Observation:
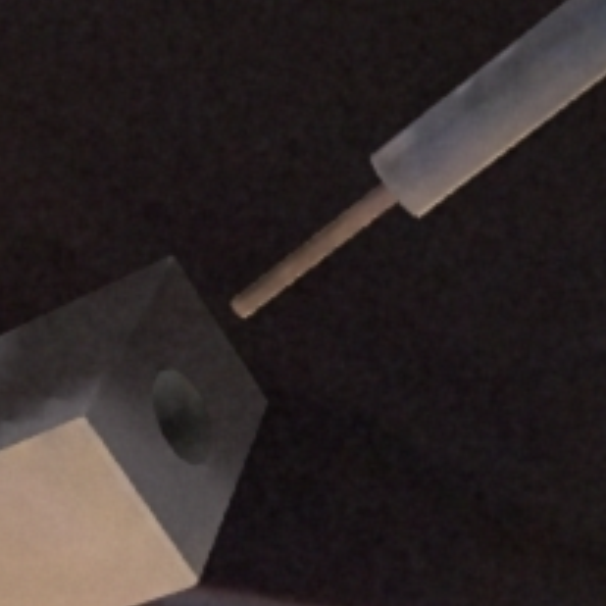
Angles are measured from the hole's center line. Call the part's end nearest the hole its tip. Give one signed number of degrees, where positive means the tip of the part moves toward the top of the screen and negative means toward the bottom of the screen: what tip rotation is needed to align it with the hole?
13.9
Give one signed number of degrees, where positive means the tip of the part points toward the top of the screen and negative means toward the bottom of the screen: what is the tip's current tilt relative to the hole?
-13.9
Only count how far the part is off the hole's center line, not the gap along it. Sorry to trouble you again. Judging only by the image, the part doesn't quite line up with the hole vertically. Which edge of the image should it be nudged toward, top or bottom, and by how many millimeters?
Bottom, 5.9 mm
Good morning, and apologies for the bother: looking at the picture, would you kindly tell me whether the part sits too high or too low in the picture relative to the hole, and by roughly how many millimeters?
Too high, by 5.9 mm
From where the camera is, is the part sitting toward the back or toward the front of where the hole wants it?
front
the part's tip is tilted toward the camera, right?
yes
